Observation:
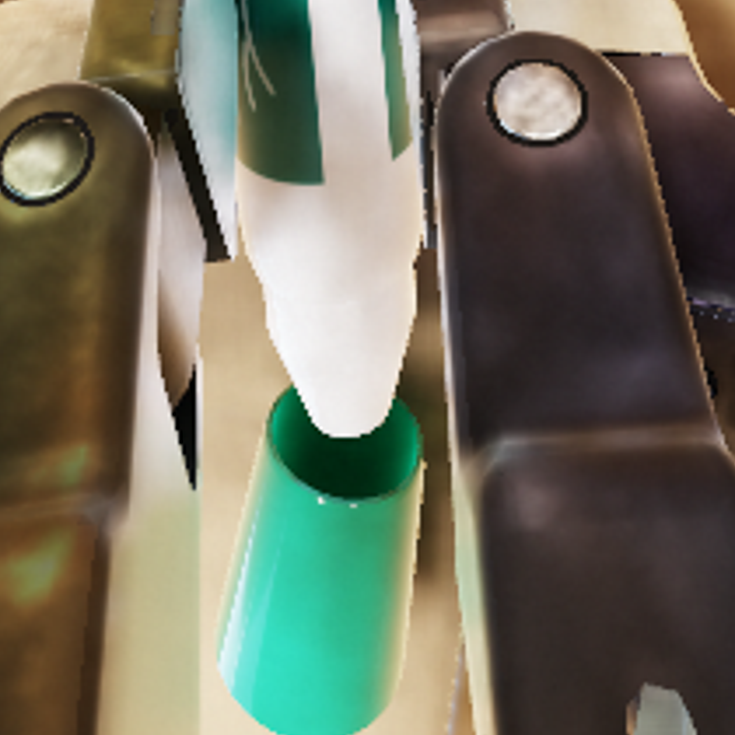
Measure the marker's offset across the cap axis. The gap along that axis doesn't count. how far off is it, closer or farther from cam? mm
closer, 2 mm

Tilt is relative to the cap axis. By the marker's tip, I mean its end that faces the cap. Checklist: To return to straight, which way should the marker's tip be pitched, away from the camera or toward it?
The tip should be pitched 2° toward the camera.

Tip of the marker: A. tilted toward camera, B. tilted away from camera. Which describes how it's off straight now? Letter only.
B

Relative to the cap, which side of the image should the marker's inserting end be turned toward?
Left

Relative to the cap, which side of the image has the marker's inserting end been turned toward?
Right
